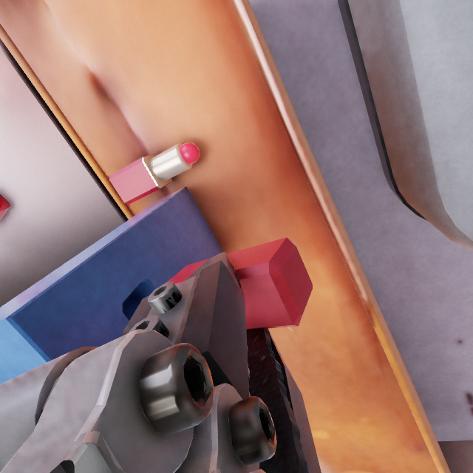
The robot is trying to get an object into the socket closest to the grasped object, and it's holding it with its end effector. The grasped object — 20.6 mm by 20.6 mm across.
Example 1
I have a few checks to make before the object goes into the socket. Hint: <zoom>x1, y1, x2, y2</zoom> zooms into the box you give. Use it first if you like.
<zoom>60, 200, 310, 450</zoom>
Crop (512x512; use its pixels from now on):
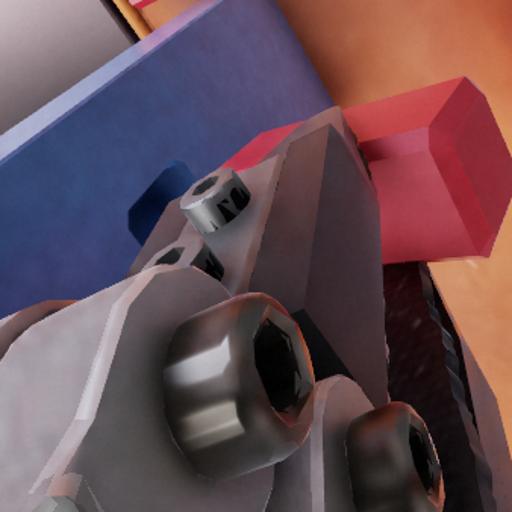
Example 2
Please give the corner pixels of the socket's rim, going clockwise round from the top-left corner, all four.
(178, 153), (230, 228), (185, 303), (120, 219)
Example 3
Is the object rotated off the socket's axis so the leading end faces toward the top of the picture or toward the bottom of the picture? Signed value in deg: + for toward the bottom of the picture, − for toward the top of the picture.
-5
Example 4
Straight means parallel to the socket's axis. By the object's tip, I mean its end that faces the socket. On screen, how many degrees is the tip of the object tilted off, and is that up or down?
5°, up
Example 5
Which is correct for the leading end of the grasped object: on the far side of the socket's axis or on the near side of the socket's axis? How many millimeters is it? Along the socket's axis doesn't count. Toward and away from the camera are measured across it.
Near side, 0.7 mm
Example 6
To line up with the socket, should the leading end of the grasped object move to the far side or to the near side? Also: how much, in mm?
Far side, 0.7 mm
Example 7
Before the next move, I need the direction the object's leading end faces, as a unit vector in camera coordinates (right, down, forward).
[-0.79, 0.25, 0.56]
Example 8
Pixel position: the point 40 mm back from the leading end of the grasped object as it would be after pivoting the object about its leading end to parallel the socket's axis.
(461, 137)
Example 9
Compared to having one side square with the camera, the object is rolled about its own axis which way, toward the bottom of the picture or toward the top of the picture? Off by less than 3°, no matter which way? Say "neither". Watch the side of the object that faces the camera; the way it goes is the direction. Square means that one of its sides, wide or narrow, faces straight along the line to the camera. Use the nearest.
Down
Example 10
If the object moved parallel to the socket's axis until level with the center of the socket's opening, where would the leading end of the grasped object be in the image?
(179, 227)
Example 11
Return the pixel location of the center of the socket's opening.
(181, 224)
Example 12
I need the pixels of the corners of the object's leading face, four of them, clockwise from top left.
(197, 185), (267, 127), (313, 213), (254, 283)
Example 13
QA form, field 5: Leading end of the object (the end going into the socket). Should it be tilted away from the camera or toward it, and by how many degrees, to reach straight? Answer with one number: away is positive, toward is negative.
-12°
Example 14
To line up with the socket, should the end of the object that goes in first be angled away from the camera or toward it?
toward
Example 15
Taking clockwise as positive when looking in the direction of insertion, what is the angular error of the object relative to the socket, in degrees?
7°
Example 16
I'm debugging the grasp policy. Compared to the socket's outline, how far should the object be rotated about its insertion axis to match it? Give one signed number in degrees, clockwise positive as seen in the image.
-7°
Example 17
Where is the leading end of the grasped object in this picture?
(261, 200)
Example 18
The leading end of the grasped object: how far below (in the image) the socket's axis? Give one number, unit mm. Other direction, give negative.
0.3
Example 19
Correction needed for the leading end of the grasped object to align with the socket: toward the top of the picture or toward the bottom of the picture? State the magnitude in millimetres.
Up, 0.3 mm
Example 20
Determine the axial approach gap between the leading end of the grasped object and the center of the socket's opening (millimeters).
20.2 mm
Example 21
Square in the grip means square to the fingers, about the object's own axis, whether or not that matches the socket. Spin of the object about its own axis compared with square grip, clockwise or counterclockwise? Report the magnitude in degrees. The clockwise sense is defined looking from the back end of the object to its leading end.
Clockwise, 7°
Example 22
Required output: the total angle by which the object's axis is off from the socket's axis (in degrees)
13°
